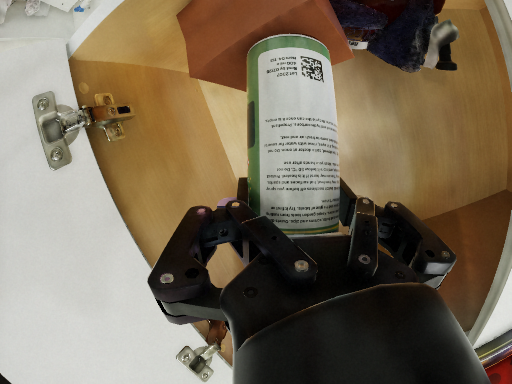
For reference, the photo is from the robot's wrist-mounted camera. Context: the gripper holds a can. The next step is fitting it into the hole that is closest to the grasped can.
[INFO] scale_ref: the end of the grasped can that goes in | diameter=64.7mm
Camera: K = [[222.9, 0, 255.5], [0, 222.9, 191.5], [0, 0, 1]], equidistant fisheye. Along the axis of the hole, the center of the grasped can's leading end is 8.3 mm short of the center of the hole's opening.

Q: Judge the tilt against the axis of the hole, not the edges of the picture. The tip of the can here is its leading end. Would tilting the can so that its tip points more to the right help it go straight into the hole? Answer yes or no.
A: no
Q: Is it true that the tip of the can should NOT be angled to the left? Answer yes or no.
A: no
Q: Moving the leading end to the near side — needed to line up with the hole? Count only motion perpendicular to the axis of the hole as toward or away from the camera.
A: no
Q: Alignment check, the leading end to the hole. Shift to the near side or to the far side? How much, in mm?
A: far side, 14 mm
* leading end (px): (288, 56)
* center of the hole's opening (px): (285, 57)
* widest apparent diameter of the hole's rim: 78 px
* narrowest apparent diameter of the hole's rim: 39 px
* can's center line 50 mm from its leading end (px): (291, 114)
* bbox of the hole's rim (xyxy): [246, 33, 322, 75]
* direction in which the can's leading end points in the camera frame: [-0.01, -1.00, -0.04]
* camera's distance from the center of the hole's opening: 20.3 cm
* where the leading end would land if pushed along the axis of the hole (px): (285, 48)
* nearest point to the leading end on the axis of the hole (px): (287, 64)
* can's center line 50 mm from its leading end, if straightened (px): (305, 112)
